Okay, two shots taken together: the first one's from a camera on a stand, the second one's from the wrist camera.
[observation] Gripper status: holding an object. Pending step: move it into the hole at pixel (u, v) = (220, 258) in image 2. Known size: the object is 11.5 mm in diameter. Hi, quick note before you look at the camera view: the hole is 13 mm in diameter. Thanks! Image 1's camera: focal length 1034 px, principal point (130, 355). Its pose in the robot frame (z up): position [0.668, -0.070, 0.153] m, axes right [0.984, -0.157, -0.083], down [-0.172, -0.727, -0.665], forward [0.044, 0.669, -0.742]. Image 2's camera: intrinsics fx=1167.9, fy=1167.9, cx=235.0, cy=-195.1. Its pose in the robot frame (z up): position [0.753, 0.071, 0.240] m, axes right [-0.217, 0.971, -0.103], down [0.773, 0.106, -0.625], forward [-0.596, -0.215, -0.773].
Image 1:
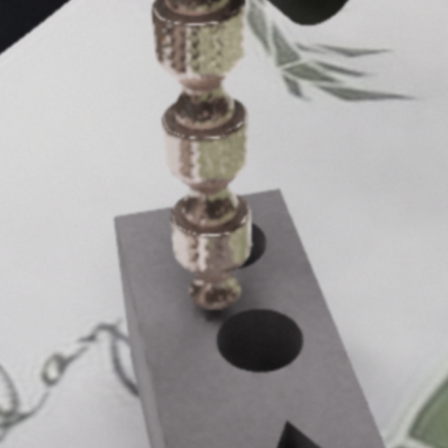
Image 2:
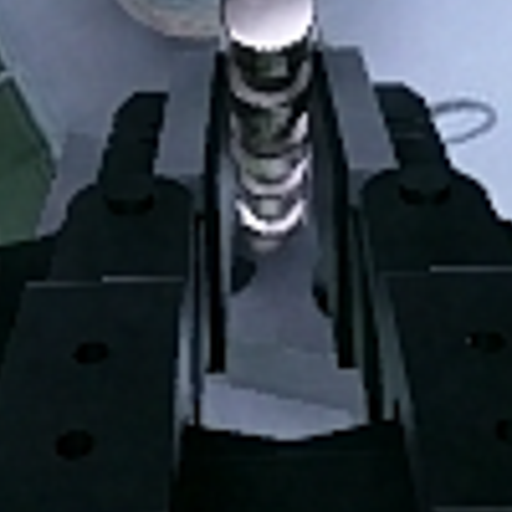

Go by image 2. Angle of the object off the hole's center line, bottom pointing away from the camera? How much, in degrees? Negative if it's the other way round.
2

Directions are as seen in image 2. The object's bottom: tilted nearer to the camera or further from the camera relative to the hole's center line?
Further

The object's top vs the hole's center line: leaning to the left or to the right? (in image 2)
Right

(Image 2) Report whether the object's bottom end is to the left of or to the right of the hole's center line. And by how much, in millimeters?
Right, 9.6 mm

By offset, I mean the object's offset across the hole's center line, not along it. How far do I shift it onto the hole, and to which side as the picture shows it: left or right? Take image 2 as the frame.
9.6 mm to the left
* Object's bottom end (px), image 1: (215, 294)
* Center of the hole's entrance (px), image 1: (259, 339)
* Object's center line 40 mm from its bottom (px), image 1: (201, 56)
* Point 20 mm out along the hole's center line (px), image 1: (261, 241)
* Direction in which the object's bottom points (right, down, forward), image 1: [0.10, 0.72, 0.69]
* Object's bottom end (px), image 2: (271, 232)
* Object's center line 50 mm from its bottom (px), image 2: (269, 110)
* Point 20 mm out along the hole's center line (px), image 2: (205, 217)
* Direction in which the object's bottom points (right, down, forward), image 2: [0.03, 0.62, 0.78]
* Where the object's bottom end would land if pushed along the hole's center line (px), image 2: (272, 238)
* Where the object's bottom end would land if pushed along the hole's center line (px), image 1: (215, 307)

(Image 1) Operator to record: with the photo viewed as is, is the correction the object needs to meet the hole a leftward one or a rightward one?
Rightward

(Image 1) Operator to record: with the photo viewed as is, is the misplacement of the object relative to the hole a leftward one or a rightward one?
Leftward
